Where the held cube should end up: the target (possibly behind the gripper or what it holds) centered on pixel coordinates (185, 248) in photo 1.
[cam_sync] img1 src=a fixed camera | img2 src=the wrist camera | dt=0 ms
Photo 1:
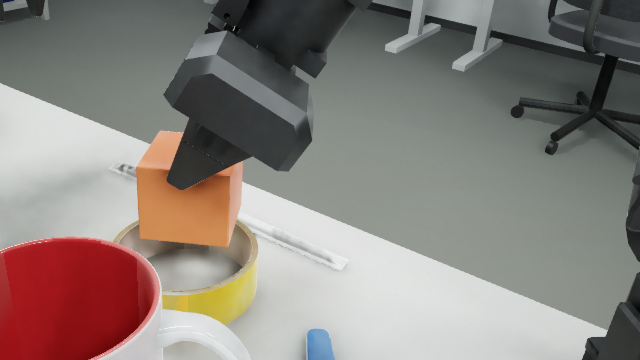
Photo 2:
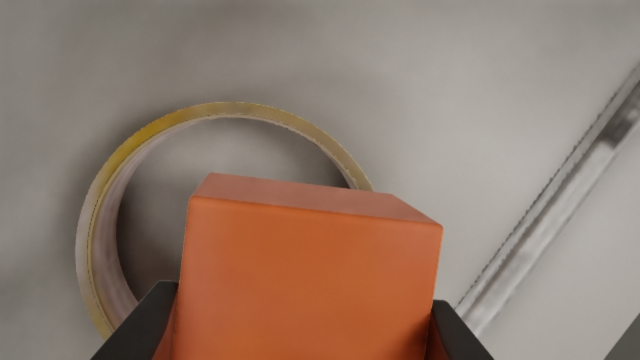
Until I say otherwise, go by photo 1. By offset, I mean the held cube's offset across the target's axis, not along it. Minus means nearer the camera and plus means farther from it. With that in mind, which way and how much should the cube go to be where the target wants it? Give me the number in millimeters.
-15 mm
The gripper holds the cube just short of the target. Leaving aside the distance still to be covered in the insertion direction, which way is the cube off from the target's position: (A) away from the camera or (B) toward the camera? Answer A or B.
A
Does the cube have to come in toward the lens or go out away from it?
in
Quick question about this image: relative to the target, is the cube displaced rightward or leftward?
It's displaced rightward.
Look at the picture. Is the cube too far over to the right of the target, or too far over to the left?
right
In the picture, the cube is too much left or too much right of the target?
Too much right
